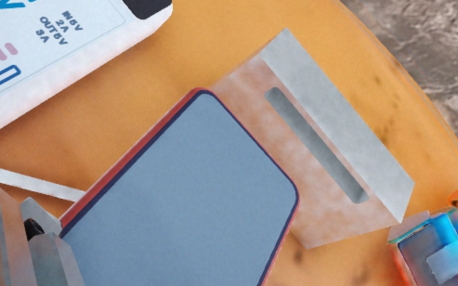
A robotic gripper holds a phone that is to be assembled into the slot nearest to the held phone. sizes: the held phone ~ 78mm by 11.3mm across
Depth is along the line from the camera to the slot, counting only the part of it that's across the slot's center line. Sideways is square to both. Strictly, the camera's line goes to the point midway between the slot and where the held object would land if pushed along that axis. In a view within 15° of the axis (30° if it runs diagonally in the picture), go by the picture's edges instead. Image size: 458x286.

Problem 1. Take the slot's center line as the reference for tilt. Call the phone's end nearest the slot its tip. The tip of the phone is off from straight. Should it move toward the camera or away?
toward
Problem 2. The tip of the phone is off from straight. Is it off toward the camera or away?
away
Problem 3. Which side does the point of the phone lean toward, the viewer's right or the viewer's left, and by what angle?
The viewer's left, 4°
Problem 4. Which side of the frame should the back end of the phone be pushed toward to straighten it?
Left
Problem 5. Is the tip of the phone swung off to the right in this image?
No.
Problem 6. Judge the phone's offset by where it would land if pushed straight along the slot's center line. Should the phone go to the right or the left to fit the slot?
It should go to the right.
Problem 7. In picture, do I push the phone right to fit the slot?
Yes
